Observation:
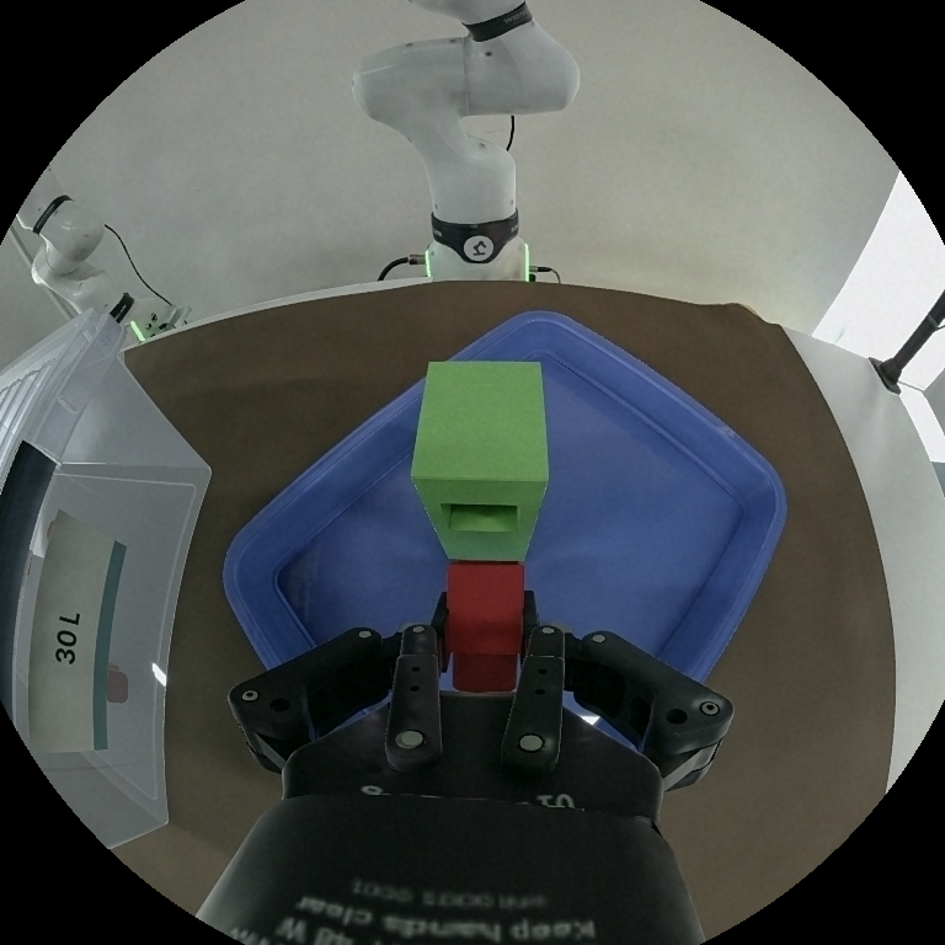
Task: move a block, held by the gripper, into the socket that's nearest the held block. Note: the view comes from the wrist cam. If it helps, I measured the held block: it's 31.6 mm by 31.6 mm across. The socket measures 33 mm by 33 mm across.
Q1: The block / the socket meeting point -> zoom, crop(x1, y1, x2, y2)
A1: crop(320, 410, 610, 700)
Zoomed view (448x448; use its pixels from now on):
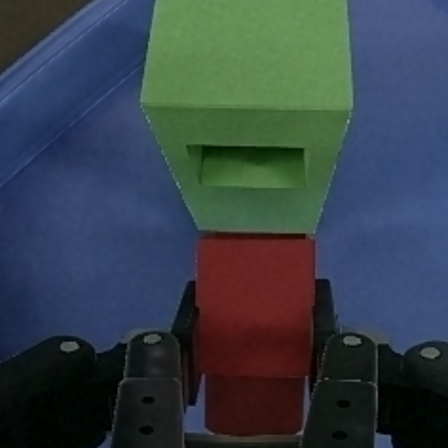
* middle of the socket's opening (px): [250, 168]
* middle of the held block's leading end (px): [258, 235]
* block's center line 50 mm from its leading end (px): [255, 398]
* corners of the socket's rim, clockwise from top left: [184, 144], [312, 147], [304, 188], [199, 185]
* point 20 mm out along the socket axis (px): [247, 236]
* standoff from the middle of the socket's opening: 1.72 cm
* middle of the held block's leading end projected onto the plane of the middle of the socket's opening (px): [260, 180]
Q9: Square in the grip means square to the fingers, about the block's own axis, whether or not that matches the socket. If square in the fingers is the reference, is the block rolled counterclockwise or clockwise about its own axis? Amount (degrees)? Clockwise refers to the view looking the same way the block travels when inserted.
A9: counterclockwise, 2°
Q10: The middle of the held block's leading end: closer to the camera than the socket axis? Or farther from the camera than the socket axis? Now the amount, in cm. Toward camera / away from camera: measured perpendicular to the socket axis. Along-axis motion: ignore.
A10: farther, 0.95 cm
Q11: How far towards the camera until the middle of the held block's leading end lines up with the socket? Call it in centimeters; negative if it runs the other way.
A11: +0.95
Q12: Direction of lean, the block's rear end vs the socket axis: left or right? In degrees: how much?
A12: right, 1°
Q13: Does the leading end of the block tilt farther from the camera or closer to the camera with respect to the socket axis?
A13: closer
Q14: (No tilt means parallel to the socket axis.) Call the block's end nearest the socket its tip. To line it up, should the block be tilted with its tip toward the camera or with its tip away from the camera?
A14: Tilt it 17° with its tip away from the camera.
